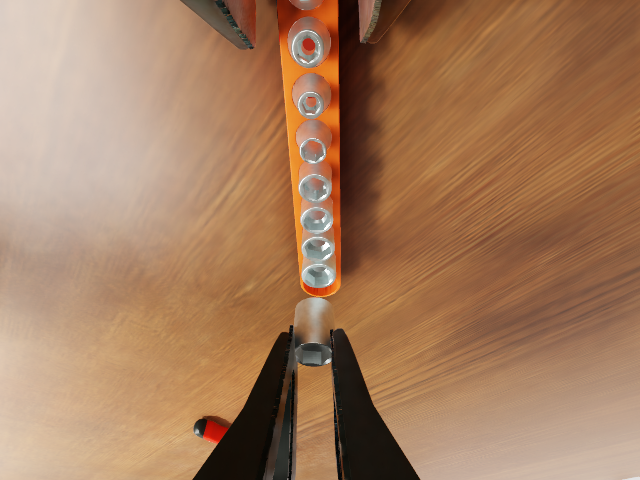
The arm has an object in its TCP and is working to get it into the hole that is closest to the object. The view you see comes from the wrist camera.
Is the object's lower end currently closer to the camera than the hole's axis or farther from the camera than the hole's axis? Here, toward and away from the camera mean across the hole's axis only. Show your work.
Leading end at (314, 309), hole at (320, 284)
Gap along the axis ≈ 18.0 mm
Pushed straight in, it lands at (315, 277)
Its miss has a component of 7.1 px closer to the camera
Scale that way ≈ 1.5 px/mm
Offset = 7.1 / 1.5 = 4.7 mm
Answer: closer
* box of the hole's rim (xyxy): [303, 272, 337, 295]
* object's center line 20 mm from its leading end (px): (313, 354)
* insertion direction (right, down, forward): [0.01, -0.63, 0.78]
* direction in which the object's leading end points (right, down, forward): [0.01, -0.61, 0.79]
